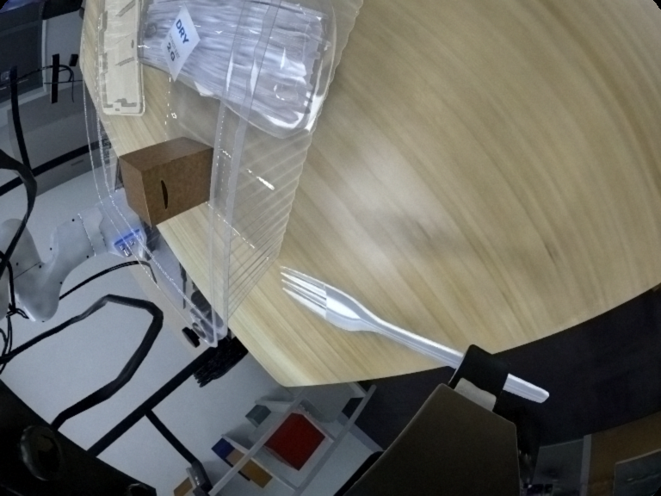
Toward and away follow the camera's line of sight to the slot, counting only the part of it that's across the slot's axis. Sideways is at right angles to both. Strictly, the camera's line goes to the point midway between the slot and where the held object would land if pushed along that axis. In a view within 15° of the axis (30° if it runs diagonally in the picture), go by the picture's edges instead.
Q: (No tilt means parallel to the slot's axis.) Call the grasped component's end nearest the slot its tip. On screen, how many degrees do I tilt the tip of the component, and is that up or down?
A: 3°, up

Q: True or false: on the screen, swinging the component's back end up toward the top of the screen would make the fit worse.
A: True

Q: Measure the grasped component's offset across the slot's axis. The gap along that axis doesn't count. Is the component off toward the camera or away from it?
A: away

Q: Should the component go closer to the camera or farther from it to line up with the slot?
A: Closer

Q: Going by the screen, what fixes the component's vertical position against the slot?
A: Bring it higher

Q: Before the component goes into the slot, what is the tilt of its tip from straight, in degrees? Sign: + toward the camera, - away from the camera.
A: -11°

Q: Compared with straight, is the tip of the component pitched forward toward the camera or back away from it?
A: The tip is pitched back away from the camera.
